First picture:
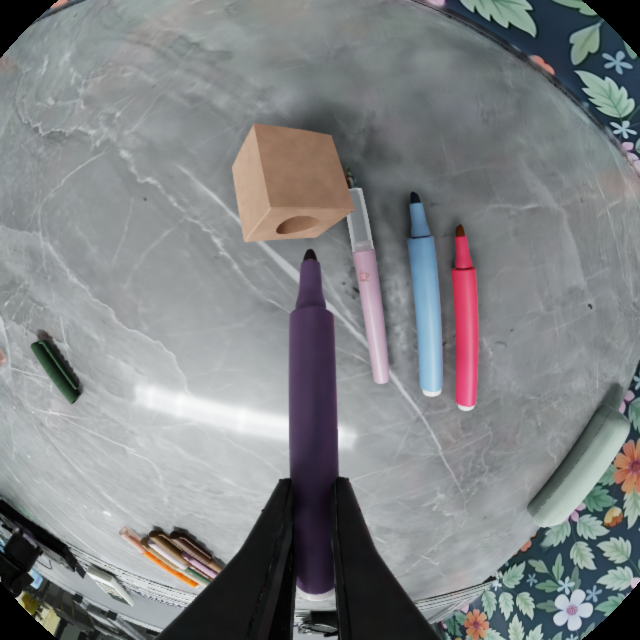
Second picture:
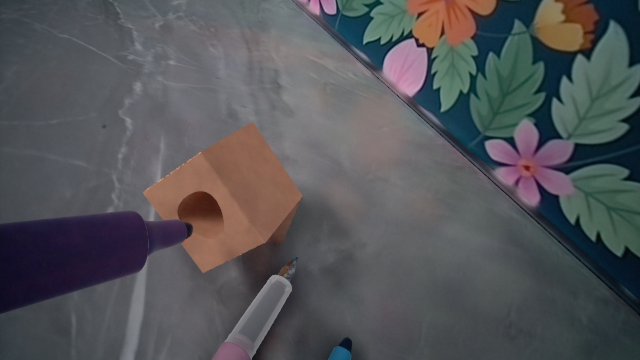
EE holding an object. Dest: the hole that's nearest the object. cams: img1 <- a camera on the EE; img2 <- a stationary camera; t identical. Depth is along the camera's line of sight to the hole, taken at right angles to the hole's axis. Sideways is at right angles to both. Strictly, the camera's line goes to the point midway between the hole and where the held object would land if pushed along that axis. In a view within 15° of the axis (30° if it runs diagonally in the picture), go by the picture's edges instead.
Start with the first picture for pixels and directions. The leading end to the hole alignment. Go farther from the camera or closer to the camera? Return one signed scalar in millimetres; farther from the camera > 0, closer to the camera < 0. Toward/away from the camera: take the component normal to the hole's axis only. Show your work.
The first picture: leading end at (310, 248), hole at (297, 225)
The second picture: leading end at (191, 229), hole at (201, 215)
Let g be the gap along the axis, d the offset away from the first picture's camera, and s the offset to the right in the first picture
s ≈ 2.9 mm
In the first picture it looks 9.6 mm out along the axis: 0.94 g + 0.35 d = 9.6
In the second picture it looks 1.4 mm across the axis (down is positive): 0.43 d + 0.9 s = 1.4
Solving: g = 11.3 mm, d = -2.8 mm
=> 2.8
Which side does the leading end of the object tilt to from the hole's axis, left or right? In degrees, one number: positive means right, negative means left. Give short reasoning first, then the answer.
Leading end at (310, 248)
50 mm back along its center line: (312, 384)
If it were straight, that would be at (341, 378)
The difference has a component of 28.1 px left
At about 2.92 px/mm, that's 28.1 / 2.92 = 9.6 mm
Its back end leans asin(9.6 / 50) = 11° that way, so its leading end points right
=> 11
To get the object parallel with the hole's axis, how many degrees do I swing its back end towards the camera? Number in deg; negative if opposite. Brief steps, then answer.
If it were straight, the object would be seen about 75° from end-on
It's seen about 57° from end-on
Its back end leans 75 - 57 = 18° closer to the camera, so its leading end points farther from the camera
=> -18
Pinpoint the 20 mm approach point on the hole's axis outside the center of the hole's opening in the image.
(308, 273)
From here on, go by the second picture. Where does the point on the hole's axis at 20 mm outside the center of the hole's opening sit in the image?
(164, 246)
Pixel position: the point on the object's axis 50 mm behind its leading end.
(30, 262)
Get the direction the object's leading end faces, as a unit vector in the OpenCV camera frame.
[0.32, -0.01, 0.95]
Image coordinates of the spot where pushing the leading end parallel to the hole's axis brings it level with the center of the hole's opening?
(211, 213)
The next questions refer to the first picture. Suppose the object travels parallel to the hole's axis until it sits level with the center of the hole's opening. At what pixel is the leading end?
(303, 221)
